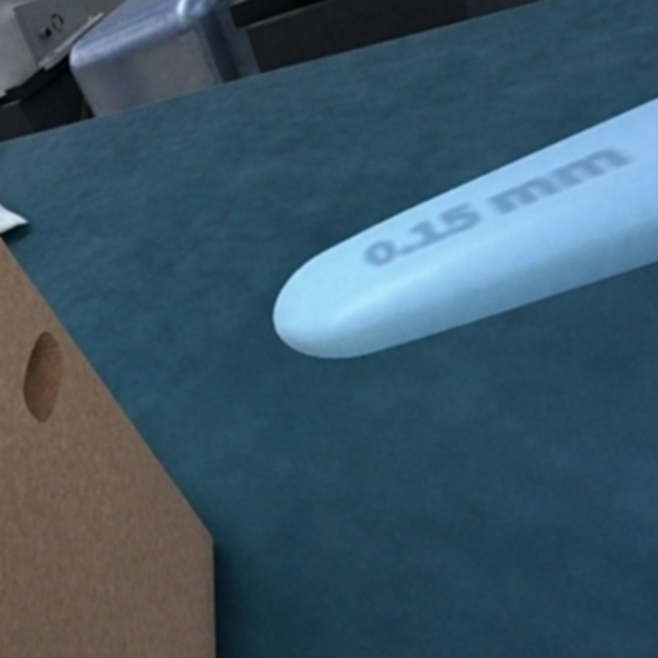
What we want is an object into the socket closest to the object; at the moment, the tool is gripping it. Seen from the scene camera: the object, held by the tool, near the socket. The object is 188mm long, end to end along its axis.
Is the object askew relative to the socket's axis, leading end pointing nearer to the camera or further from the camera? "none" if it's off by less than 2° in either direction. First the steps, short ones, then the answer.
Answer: If it were straight, the object would be seen about 83° from end-on
It's seen about 77° from end-on
Its back end leans 83 - 77 = 6° nearer to the camera, so its leading end points further from the camera
Answer: Further

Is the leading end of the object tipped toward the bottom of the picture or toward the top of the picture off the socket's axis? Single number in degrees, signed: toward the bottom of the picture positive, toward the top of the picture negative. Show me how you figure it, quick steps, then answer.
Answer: Leading end at (275, 327)
30 mm back along its center line: (612, 203)
If it were straight, that would be at (624, 249)
The difference has a component of 48.0 px toward the top of the picture
At about 11.3 px/mm, that's 48.0 / 11.3 = 4.2 mm
Its back end leans asin(4.2 / 30) = 8° that way, so its leading end points toward the bottom of the picture
Answer: 8

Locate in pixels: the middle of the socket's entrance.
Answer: (44, 374)

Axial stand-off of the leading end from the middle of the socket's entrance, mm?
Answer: 33.4 mm

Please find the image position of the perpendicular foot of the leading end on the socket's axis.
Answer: (274, 323)

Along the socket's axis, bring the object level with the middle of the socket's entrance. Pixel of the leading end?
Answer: (45, 378)

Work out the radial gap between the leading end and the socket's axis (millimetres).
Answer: 0.5
